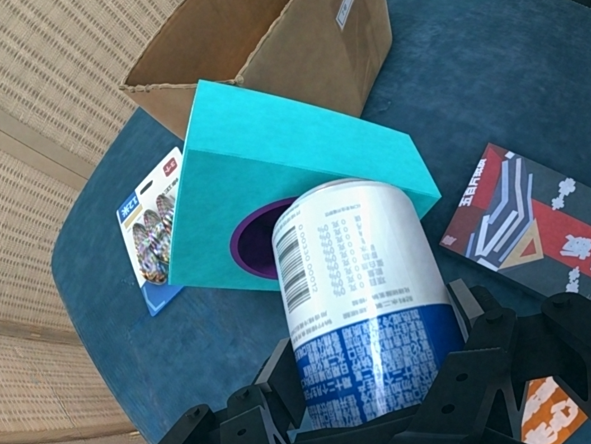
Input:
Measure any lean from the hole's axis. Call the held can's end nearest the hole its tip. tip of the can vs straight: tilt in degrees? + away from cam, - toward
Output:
-8°

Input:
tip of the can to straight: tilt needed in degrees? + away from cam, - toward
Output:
+8°

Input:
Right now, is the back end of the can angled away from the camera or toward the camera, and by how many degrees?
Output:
Away from the camera, 8 degrees

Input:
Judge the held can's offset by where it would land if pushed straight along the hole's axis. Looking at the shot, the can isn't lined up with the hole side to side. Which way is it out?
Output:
Right

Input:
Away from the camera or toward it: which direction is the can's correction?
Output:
Away from the camera.
